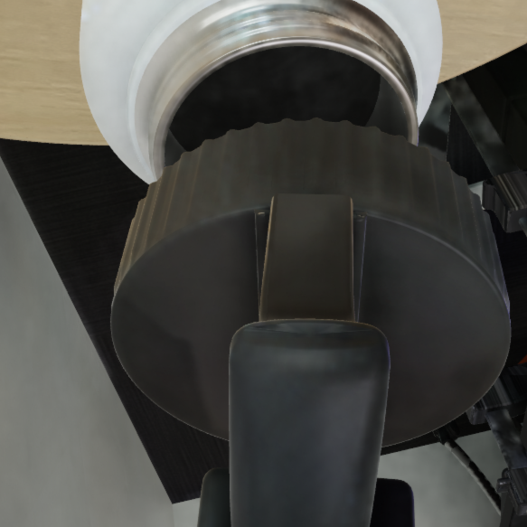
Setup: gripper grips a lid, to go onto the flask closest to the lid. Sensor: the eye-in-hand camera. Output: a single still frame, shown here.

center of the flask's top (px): (288, 156)
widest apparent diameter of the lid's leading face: 364 px
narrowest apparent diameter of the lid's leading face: 253 px
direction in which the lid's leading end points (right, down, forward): [0.05, -0.66, 0.75]
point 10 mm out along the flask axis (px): (296, 185)
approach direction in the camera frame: [-0.15, -0.62, 0.77]
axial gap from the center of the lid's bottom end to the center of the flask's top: 30 mm
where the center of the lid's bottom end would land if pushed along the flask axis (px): (286, 165)
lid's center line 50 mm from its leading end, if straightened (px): (371, 505)
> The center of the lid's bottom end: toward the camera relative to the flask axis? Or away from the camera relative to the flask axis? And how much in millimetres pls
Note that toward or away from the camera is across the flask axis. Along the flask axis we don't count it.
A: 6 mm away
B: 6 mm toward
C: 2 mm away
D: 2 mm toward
C
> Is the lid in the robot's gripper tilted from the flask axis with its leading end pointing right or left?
right
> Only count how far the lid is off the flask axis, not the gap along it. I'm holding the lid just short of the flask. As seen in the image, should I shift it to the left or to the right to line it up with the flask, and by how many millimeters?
To the right, 1 mm
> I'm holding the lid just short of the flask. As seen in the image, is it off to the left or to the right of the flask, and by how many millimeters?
To the left, 1 mm
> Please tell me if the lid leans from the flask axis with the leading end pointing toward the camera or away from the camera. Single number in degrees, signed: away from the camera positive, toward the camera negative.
-0.4
